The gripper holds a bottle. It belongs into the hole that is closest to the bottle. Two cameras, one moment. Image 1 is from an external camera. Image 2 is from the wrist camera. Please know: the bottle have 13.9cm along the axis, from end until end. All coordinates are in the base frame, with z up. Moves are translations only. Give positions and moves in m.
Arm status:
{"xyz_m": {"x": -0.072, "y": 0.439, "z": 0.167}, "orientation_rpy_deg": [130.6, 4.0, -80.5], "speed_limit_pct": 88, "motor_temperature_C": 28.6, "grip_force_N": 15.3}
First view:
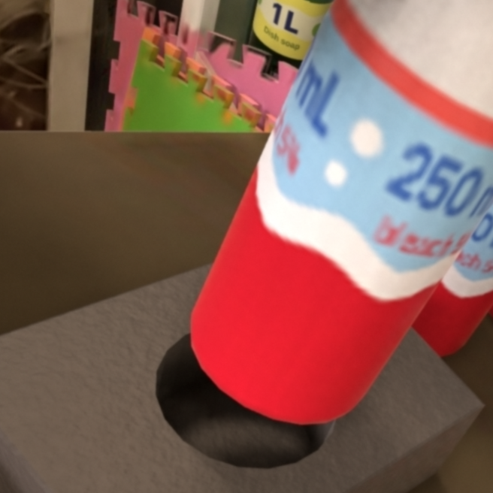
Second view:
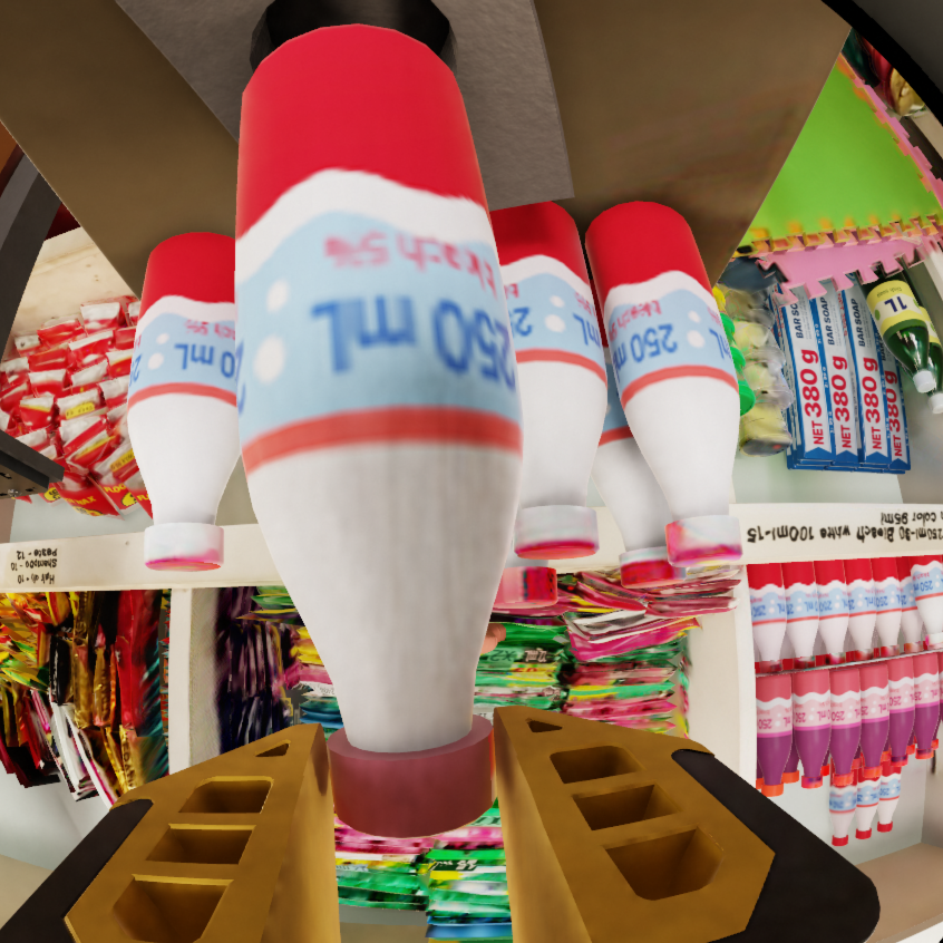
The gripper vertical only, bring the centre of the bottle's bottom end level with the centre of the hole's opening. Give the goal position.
{"x": -0.072, "y": 0.439, "z": 0.154}
